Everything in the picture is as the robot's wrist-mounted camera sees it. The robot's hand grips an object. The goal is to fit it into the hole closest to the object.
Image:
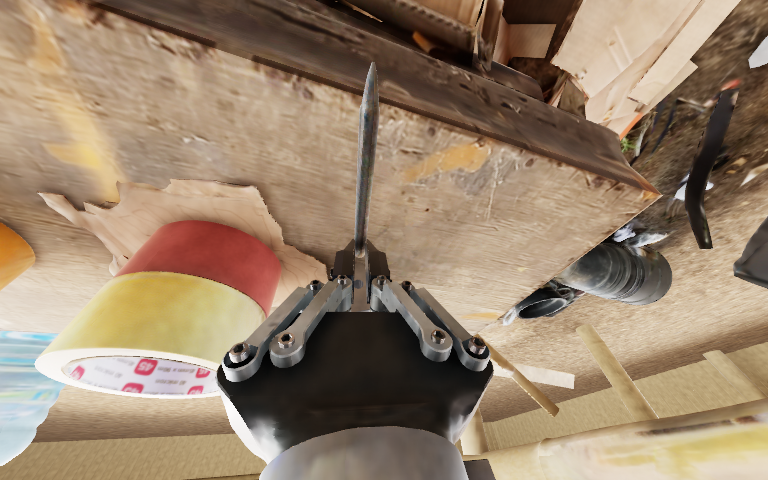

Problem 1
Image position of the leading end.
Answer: [359, 254]
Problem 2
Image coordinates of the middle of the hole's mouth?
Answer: [358, 284]
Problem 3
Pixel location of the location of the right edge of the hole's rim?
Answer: [363, 284]
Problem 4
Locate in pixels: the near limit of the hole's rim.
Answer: [357, 288]
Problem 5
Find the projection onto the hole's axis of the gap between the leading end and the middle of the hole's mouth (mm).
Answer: 35.3
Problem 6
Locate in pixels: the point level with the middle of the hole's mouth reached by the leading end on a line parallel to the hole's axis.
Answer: [357, 279]
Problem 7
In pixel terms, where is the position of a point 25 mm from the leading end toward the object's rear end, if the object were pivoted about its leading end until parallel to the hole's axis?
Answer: [361, 231]
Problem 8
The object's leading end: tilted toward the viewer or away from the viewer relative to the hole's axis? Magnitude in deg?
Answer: 8 degrees away
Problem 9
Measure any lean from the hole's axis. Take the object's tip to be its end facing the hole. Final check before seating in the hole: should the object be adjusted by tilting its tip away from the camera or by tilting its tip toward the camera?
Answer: It should be adjusted by tilting its tip 8° toward the camera.
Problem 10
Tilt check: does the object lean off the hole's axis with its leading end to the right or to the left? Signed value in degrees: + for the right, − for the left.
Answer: 0
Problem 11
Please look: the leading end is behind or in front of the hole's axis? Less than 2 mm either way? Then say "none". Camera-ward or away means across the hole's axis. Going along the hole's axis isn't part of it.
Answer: behind
